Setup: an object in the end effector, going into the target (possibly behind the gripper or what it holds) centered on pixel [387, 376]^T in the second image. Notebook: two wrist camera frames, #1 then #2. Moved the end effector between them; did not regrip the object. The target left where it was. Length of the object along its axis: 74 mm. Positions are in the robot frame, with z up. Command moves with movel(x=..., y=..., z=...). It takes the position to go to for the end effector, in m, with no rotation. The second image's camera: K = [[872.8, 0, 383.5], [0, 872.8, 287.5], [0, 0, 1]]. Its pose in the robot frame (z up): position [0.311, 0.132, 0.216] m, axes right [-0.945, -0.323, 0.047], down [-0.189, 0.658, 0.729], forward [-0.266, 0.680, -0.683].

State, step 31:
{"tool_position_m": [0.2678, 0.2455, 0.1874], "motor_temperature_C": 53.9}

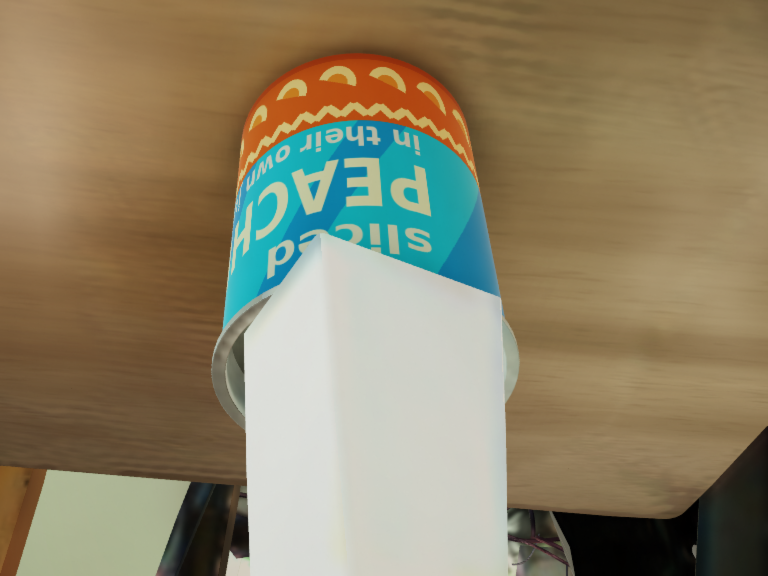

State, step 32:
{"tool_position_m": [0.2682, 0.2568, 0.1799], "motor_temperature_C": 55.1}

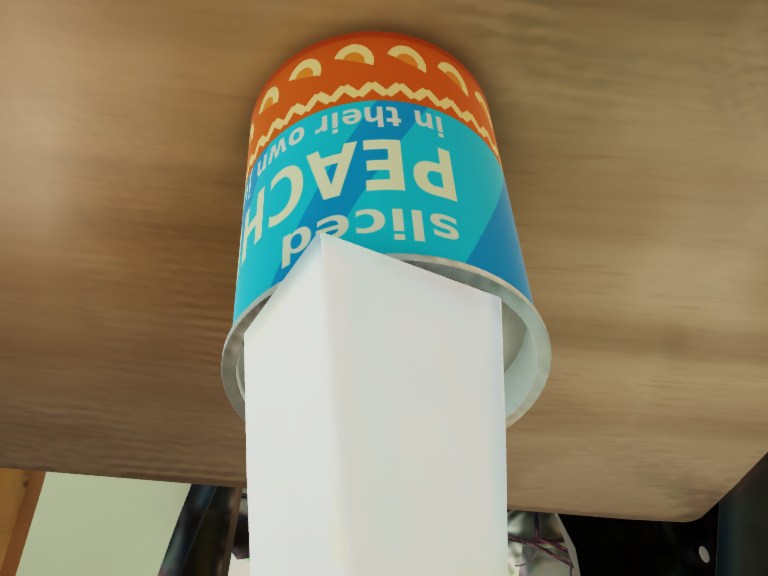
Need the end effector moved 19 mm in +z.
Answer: movel(x=0.2682, y=0.2568, z=0.1989)
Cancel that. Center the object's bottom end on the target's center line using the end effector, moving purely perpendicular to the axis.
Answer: movel(x=0.2574, y=0.2766, z=0.1799)
